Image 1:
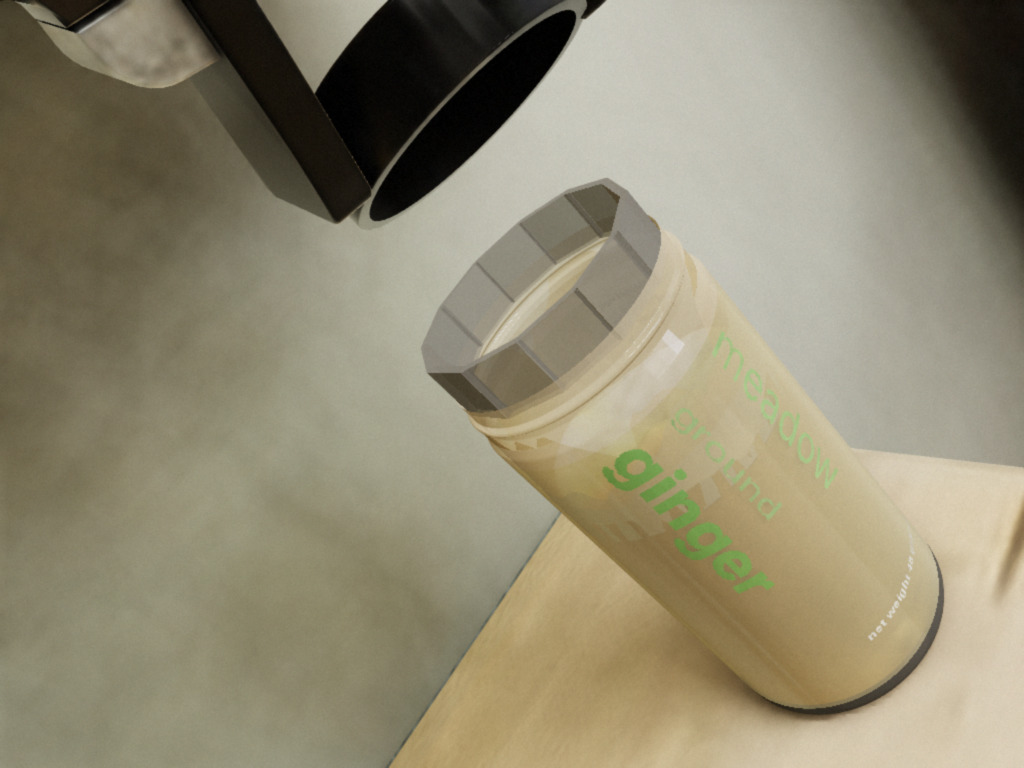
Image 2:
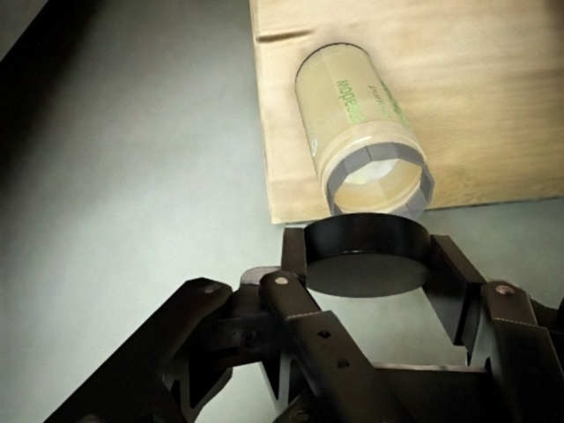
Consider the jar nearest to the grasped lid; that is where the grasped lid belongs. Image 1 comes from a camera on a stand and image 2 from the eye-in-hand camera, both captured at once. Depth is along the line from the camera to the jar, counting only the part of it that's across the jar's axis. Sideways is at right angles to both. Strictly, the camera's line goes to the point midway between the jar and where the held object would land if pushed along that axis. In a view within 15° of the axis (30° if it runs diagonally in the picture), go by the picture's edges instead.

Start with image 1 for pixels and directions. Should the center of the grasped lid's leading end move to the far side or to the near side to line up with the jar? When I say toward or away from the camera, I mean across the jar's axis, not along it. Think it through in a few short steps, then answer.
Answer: Image 1: leading end at [473, 121], jar at [518, 273]
Image 2: leading end at [361, 242], jar at [382, 198]
Let g be the gap along the axis, d the offset away from image 1's camera, and s the offset to the right in image 1
s ≈ 10.7 mm
In image 1 it looks 22.0 mm out along the axis: 0.94 g + 0.33 d - 0.01 s = 22.0
In image 2 it looks -12.7 mm across the axis (right is positive): -0.75 d - 0.66 s = -12.7
Solving: g = 20.9 mm, d = 7.5 mm
Final answer: near side

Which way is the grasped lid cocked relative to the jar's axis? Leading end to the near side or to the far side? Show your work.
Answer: If it were straight, the grasped lid would be seen about 80° from end-on
It's seen about 101° from end-on
Its tail end leans 101 - 80 = 21° to the far side, so its leading end points to the near side
Final answer: near side

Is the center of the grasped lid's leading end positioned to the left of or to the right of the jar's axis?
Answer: right

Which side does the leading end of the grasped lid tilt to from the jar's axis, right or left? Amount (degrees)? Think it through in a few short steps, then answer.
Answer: Leading end at [473, 121]
10 mm back along its center line: [428, 74]
If it were straight, that would be at [429, 70]
The difference has a component of 1.6 px left
At about 6.62 px/mm, that's 1.6 / 6.62 = 0.2 mm
Its tail end leans asin(0.2 / 10) = 1° that way, so its leading end points right
Final answer: right, 1 degree
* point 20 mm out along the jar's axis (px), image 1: [432, 181]
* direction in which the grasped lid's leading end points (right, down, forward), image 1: [0.69, 0.72, 0.05]
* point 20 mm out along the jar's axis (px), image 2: [395, 233]
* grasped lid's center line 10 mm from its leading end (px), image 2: [362, 267]
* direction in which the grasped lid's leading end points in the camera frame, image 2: [0.04, -0.89, 0.46]
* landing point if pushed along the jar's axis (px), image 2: [350, 205]
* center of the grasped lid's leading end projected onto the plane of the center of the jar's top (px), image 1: [556, 217]
